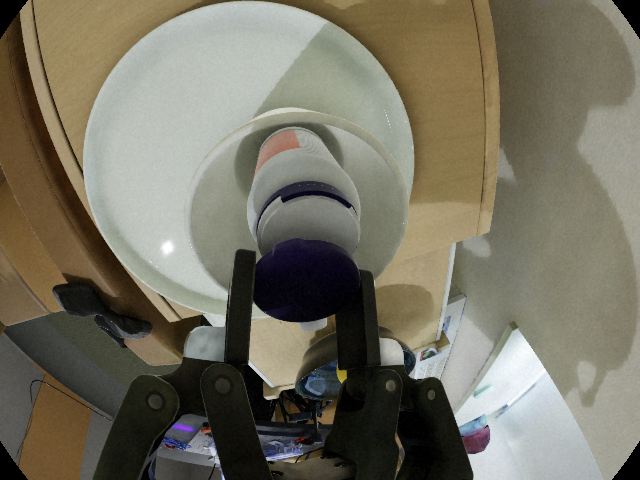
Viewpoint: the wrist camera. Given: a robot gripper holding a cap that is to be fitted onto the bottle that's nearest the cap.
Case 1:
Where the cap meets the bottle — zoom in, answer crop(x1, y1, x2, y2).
crop(250, 150, 430, 330)
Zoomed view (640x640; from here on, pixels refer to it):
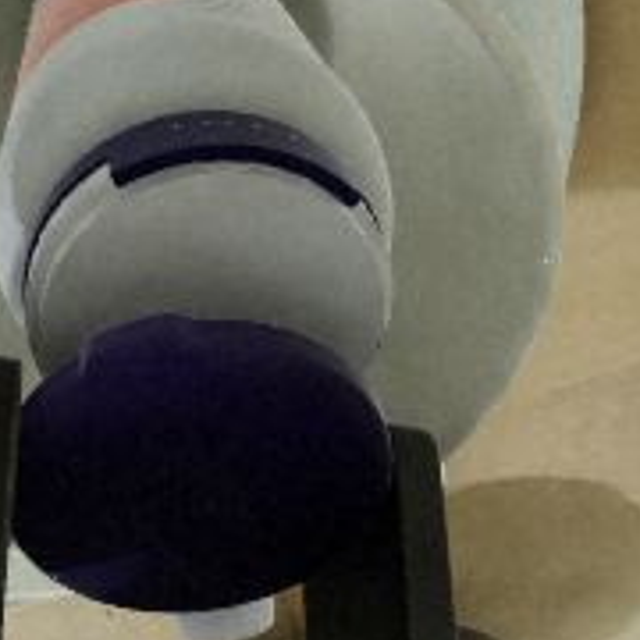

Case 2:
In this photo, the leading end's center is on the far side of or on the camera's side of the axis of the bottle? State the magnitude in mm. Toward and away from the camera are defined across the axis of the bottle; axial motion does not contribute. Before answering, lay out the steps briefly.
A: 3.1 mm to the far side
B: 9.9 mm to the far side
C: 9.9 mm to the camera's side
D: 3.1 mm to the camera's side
Leading end at (193, 466), bottle at (216, 332)
Gap along the axis ≈ 7.9 mm
Pushed straight on, it lands at (186, 415)
Its miss has a component of 76.2 px away from the camera
Scale that way ≈ 7.7 px/mm
Offset = 76.2 / 7.7 = 9.9 mm
Answer: B

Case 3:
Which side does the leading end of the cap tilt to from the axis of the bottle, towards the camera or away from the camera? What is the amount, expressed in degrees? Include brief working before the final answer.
Leading end at (193, 466)
10 mm back along its center line: (206, 544)
If it were straight, that would be at (205, 539)
The difference has a component of 4.7 px away from the camera
At about 7.25 px/mm, that's 4.7 / 7.25 = 0.6 mm
Its rear end leans asin(0.6 / 10) = 3° that way, so its leading end points towards the camera
Answer: Towards, 3 degrees
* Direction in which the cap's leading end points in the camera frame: [-0.16, -0.61, 0.78]
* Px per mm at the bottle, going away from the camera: 8.2
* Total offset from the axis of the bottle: 10.9 mm
